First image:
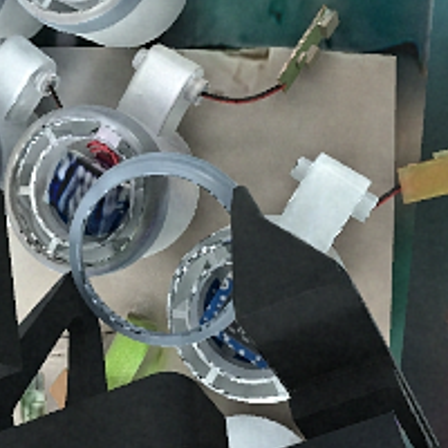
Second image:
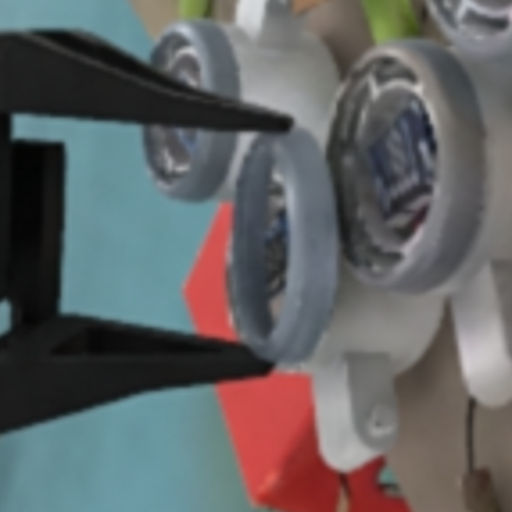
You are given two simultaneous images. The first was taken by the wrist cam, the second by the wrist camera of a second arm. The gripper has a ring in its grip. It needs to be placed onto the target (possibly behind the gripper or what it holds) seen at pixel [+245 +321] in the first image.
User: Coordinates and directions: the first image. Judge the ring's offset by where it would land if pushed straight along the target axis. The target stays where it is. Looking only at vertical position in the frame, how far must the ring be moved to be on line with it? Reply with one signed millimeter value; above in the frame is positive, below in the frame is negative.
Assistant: -23.4 mm
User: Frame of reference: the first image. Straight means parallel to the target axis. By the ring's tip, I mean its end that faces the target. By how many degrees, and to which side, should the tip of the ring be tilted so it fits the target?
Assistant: 9° to the right
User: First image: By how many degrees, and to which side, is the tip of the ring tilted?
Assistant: 9° to the left
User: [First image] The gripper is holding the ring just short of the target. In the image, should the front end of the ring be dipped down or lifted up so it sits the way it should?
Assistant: down
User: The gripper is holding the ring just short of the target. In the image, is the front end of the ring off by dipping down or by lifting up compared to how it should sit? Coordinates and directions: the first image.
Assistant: up
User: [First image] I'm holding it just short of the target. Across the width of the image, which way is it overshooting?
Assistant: To the left.
